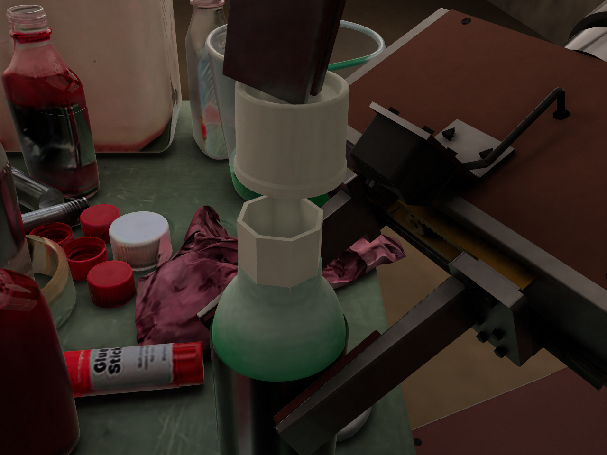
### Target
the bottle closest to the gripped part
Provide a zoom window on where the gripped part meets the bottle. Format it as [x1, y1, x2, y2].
[210, 90, 400, 280]
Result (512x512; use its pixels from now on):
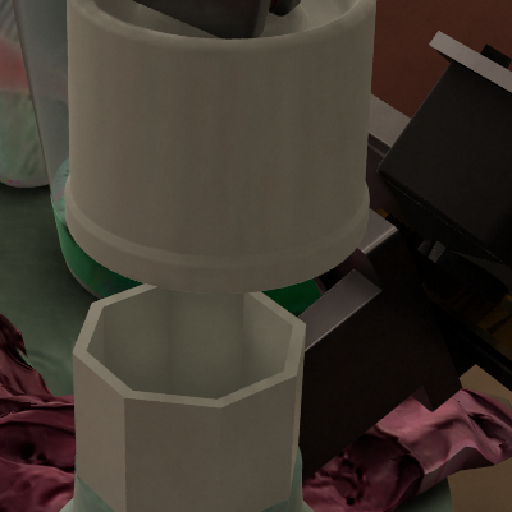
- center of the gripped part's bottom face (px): (216, 222)
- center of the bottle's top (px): (191, 337)
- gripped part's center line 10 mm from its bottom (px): (218, 136)
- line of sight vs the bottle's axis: 56.1°
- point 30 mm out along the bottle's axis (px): (195, 82)
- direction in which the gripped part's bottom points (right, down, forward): [-0.03, 0.82, 0.58]
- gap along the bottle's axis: 13.7 mm
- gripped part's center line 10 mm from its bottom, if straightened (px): (219, 135)
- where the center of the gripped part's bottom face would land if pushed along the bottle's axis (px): (214, 332)
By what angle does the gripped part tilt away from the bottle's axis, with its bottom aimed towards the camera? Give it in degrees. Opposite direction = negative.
-0.2
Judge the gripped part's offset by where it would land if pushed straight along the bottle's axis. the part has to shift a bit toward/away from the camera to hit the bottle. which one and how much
toward, 1.2 mm
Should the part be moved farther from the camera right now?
No
